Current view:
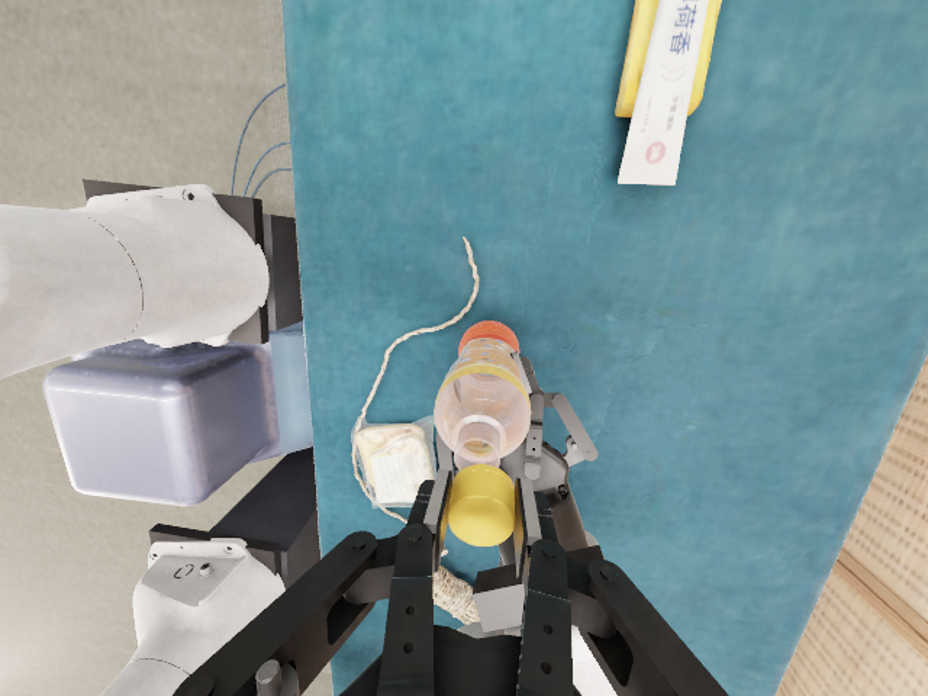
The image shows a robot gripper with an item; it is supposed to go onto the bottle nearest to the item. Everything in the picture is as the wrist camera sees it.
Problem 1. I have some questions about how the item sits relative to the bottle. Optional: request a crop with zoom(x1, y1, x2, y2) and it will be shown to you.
zoom(430, 390, 580, 540)
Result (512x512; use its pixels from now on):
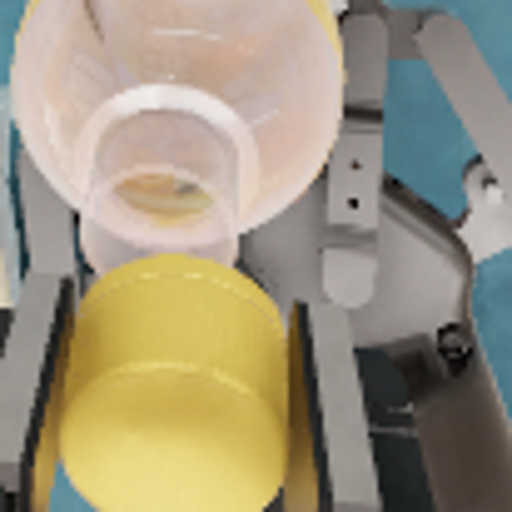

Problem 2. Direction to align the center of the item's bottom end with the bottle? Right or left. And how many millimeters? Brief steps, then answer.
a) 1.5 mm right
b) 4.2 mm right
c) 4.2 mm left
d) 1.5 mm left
Leading end at (179, 341), bottle at (158, 235)
Gap along the axis ≈ 19.4 mm
Pushed straight on, it lands at (183, 260)
Its miss has a component of 26.6 px right
Scale that way ≈ 6.33 px/mm
Offset = 26.6 / 6.33 = 4.2 mm
Answer: c

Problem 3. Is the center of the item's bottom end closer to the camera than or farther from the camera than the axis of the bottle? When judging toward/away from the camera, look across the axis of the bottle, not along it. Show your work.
Leading end at (179, 341), bottle at (158, 235)
Gap along the axis ≈ 19.4 mm
Pushed straight on, it lands at (183, 260)
Its miss has a component of 21.8 px farther from the camera
Scale that way ≈ 5.47 px/mm
Offset = 21.8 / 5.47 = 4.0 mm
Answer: Farther

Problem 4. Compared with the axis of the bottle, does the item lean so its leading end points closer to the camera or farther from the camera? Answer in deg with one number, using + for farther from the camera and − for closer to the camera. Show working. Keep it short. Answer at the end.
If it were straight, the item would be seen about 38° from end-on
It's seen about 43° from end-on
Its rear end leans 43 - 38 = 5° farther from the camera, so its leading end points closer to the camera
Answer: -5

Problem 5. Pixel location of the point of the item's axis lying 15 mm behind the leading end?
(173, 425)

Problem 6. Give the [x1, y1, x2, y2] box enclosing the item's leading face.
[74, 254, 286, 422]

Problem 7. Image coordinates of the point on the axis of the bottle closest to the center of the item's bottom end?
(151, 314)
